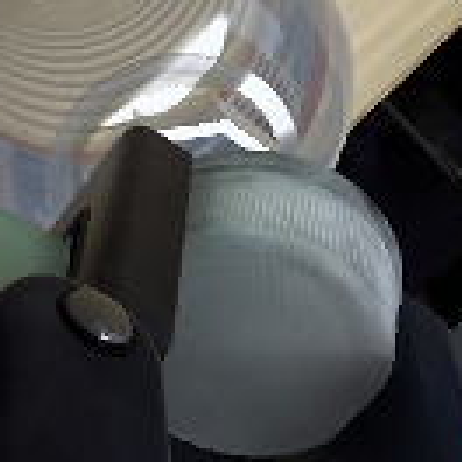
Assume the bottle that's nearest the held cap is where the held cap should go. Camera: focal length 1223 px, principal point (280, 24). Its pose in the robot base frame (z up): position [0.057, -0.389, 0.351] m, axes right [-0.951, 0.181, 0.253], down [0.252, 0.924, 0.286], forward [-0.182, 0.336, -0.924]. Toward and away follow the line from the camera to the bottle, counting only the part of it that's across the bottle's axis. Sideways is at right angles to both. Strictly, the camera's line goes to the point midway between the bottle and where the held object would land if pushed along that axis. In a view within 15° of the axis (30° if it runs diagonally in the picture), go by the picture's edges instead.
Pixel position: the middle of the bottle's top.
(195, 218)

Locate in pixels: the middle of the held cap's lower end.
(258, 268)

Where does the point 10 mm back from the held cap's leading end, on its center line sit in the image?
(247, 335)

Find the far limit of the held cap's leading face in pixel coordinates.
(309, 373)

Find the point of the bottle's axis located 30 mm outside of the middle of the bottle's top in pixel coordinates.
(260, 368)

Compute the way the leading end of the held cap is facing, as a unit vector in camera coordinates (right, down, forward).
[0.09, -0.45, 0.89]

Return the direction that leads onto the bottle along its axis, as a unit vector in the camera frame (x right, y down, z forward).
[-0.25, -0.29, 0.92]

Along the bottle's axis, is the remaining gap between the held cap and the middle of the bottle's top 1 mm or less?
no

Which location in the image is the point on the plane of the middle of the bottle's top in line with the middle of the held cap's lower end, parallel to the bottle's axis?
(232, 216)

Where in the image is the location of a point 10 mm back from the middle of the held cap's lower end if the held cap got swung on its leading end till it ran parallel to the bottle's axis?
(284, 318)

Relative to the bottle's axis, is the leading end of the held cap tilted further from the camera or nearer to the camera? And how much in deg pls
2° nearer

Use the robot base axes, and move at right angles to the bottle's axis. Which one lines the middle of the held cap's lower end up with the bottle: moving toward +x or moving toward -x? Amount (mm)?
4 mm +x

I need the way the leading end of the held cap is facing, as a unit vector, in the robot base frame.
[-0.36, -0.10, -0.93]

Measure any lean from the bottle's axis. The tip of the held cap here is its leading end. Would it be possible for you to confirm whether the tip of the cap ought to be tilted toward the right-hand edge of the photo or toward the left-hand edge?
It ought to be tilted toward the left-hand edge.

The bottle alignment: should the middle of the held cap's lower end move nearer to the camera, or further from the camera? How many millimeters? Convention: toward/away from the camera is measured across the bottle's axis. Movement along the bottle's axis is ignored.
2 mm nearer

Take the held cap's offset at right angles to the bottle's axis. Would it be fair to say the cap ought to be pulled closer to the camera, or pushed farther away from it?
pulled

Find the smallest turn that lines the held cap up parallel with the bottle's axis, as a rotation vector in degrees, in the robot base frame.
[6, -21, 0]

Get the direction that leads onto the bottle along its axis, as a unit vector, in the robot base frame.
[0.00, 0.00, -1.00]
